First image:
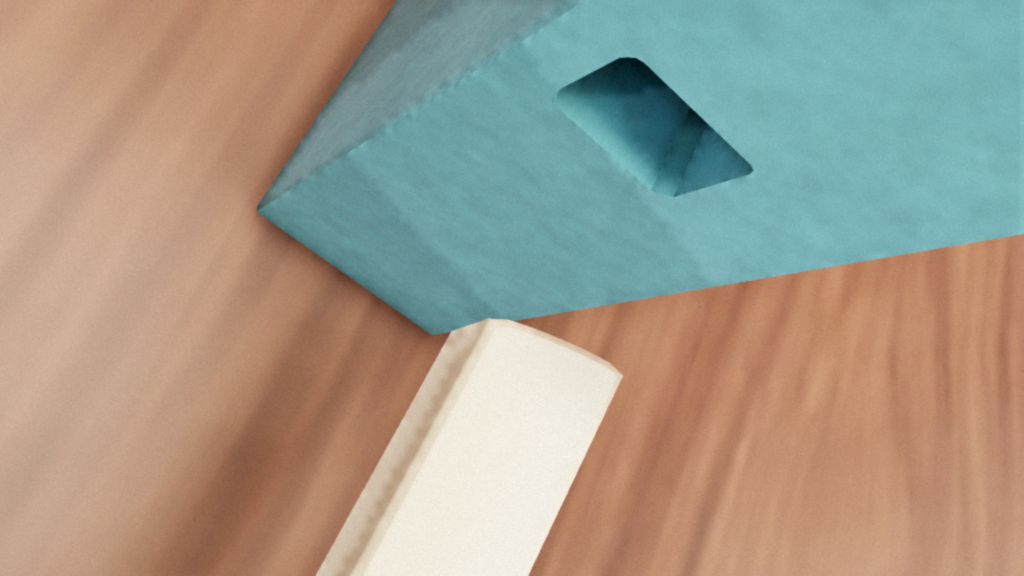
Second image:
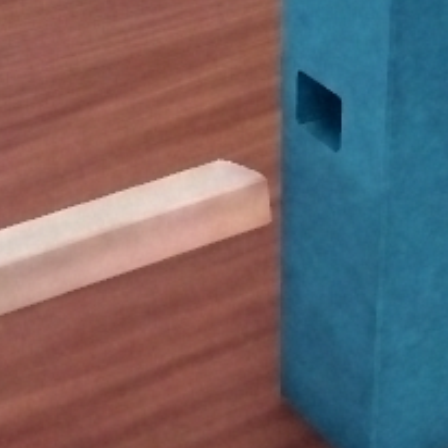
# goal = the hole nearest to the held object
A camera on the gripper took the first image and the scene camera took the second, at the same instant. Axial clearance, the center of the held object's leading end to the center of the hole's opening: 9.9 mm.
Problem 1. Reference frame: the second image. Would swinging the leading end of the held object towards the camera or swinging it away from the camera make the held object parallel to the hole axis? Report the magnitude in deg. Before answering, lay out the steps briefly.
Leading end at (252, 189)
20 mm back along its center line: (83, 243)
If it were straight, that would be at (83, 241)
The difference has a component of 0.3 px away from the camera
At about 3.24 px/mm, that's 0.3 / 3.24 = 0.1 mm
Its tail end leans asin(0.1 / 20) = 0° that way
Answer: 0 degrees
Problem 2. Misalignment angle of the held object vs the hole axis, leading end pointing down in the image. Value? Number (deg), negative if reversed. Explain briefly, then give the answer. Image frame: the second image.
Leading end at (252, 189)
20 mm back along its center line: (83, 243)
If it were straight, that would be at (83, 241)
The difference has a component of 2.1 px down in the image
At about 9.87 px/mm, that's 2.1 / 9.87 = 0.2 mm
Its tail end leans asin(0.2 / 20) = 1° that way, so its leading end points up in the image
Answer: -1
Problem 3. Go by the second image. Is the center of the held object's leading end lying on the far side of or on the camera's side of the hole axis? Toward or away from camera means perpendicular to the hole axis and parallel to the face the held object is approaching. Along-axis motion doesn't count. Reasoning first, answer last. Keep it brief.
The second image: leading end at (252, 189), hole at (318, 111)
The first image: leading end at (544, 338), hole at (648, 133)
Let g be the gap along the axis, d the offset away from the second image's camera, and s the offset downward in the second image
s ≈ 6.0 mm
In the second image it looks 8.9 mm out along the axis: 0.87 g + 0.49 d - 0.01 s = 8.9
In the first image it looks -0.2 mm across the axis (right is positive): -1.0 d + 0.08 s = -0.2
Solving: g = 9.9 mm, d = 0.7 mm
Answer: far side
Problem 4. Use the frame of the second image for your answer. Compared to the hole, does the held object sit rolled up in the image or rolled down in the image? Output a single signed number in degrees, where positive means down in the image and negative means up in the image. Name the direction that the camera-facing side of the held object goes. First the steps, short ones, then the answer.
Across its leading end, its midline runs from (250, 165) to (255, 212)
Matched to the hole, that would run from (252, 166) to (253, 211)
So it's rolled about 7° up in the image
Answer: -7
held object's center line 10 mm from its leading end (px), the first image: (456, 517)
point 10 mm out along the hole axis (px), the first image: (567, 300)
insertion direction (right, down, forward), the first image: [0.42, -0.82, 0.39]
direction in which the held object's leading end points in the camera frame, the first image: [0.43, -0.82, 0.37]
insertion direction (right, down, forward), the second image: [0.88, -0.27, 0.38]
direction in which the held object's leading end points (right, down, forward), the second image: [0.88, -0.28, 0.37]
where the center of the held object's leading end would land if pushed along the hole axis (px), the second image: (331, 165)
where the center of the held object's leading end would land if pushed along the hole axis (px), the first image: (617, 188)
